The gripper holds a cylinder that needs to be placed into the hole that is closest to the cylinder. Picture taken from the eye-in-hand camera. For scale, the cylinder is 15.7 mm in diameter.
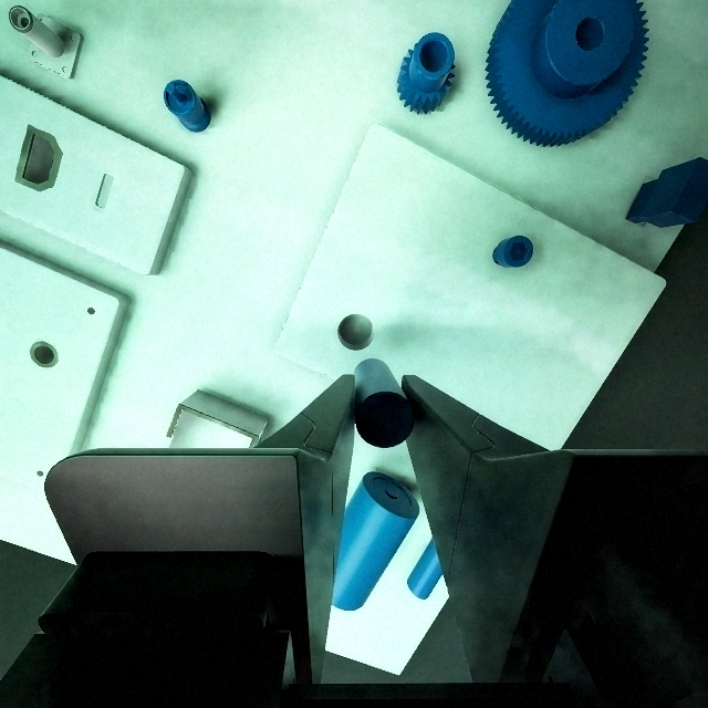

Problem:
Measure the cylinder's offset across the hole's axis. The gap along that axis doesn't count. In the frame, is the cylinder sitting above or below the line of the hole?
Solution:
Below

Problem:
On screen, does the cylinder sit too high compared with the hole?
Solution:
No

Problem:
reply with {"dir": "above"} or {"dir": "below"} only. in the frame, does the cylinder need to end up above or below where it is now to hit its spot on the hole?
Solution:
{"dir": "above"}

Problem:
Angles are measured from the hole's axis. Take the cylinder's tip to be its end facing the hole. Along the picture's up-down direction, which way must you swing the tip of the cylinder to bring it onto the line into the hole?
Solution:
Upward

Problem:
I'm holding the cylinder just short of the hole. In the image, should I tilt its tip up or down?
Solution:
Up

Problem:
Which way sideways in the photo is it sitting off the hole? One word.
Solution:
right

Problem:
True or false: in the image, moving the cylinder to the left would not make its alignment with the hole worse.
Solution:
True
